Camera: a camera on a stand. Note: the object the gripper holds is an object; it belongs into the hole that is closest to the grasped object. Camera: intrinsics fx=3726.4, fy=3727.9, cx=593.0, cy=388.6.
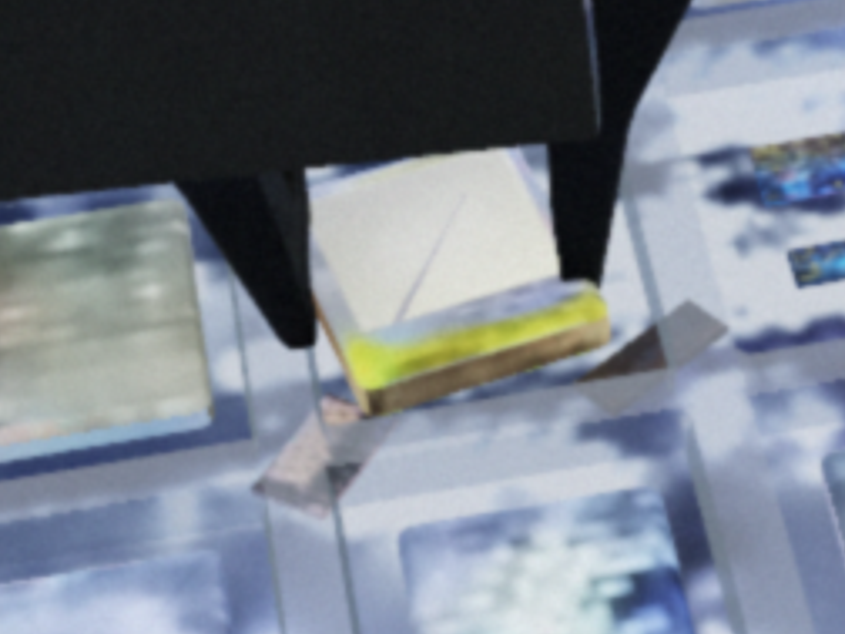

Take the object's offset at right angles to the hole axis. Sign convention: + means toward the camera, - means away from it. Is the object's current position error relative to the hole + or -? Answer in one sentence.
The error is +.

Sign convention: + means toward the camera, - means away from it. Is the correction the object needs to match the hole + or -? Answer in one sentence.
The correction is -.

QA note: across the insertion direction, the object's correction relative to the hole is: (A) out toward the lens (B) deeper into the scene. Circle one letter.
B

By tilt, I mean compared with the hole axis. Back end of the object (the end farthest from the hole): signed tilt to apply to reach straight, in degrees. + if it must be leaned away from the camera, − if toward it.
-3°

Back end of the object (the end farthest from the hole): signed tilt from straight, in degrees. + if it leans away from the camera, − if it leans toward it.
3°

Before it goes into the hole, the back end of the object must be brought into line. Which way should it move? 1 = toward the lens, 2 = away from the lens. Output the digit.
1

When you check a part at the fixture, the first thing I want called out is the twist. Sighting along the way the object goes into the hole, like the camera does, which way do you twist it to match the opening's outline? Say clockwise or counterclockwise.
clockwise

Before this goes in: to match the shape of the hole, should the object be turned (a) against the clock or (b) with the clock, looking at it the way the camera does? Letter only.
b

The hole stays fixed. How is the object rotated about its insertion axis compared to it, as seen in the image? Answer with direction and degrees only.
counterclockwise 11 degrees

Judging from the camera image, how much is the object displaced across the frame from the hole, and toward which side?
3.0 mm toward the left

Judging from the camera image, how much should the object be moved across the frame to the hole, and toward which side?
3.0 mm toward the right

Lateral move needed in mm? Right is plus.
3.0 mm

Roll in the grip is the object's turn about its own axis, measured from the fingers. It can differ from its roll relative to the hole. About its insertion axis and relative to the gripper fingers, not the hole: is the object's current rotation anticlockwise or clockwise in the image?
anticlockwise
